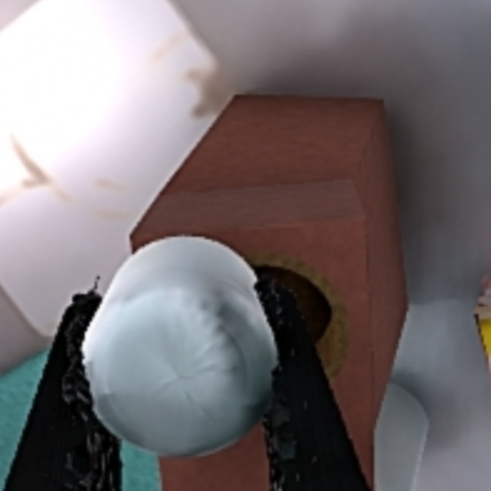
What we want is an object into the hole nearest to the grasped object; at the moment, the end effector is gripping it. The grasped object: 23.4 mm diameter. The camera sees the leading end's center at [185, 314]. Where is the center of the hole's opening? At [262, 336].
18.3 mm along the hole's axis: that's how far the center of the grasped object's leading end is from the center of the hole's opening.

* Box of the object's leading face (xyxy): [105, 236, 265, 389]
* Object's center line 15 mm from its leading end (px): [181, 345]
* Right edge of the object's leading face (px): [264, 328]
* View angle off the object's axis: 16°
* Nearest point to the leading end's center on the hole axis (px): [258, 382]
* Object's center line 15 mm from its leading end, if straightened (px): [171, 355]
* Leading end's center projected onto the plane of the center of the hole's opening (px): [198, 276]
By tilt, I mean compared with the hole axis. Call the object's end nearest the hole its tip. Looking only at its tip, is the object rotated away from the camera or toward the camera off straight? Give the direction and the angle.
Away from the camera, 6°
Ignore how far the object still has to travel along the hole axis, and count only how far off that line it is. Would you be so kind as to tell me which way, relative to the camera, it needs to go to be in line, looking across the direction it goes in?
Away from the camera
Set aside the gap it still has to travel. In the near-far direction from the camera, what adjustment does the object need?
Move it farther from the camera.
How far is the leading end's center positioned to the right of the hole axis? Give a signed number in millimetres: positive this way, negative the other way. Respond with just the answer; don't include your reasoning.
-12.6
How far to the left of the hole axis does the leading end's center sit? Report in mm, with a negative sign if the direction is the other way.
12.6
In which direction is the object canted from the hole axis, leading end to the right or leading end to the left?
Left
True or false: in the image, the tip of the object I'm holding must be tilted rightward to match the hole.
True
